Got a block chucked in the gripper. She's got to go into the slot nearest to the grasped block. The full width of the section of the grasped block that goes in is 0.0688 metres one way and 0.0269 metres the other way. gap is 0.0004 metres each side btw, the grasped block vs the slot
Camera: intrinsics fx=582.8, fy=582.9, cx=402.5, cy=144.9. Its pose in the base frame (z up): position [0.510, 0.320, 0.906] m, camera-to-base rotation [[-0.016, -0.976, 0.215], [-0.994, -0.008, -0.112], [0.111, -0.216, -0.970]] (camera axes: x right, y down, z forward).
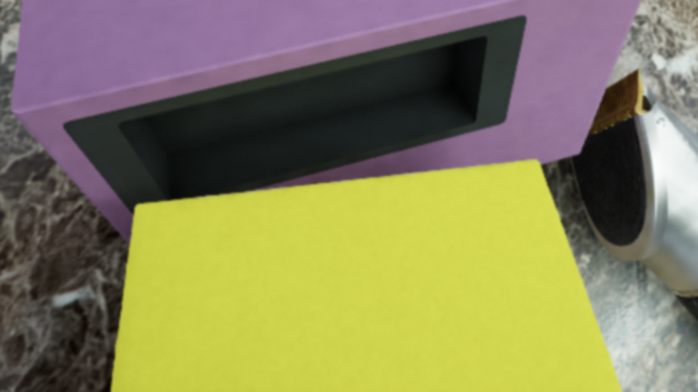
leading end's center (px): [348, 217]
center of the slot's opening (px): [321, 123]
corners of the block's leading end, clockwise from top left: [132, 200], [540, 155], [511, 229], [177, 271]
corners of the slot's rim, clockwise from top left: [115, 123], [488, 34], [475, 123], [169, 203]
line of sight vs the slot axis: 51°
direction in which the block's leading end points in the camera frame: [-0.16, -0.79, 0.59]
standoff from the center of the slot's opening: 20.9 mm
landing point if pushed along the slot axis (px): [323, 132]
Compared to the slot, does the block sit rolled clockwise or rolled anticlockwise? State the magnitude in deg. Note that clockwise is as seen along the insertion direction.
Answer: clockwise, 3°
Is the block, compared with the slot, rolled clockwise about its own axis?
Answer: yes
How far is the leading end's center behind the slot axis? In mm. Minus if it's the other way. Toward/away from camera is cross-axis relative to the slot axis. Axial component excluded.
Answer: 3.1
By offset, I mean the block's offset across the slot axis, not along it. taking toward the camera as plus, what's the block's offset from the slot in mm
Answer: -3.1 mm
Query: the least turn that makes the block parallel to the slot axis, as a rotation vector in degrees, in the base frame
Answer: [3, 0, 8]
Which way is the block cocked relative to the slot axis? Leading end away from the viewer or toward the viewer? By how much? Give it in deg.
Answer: away, 1°
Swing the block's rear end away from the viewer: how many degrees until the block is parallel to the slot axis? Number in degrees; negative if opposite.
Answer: 1
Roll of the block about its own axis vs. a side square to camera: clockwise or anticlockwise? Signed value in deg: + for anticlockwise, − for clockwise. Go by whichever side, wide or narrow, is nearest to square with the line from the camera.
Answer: -1
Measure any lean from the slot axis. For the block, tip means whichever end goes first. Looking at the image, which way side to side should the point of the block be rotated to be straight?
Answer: Left
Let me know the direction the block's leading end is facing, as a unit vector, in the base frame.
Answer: [0.90, 0.10, -0.42]
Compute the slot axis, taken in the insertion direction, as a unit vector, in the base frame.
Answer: [0.88, 0.24, -0.41]
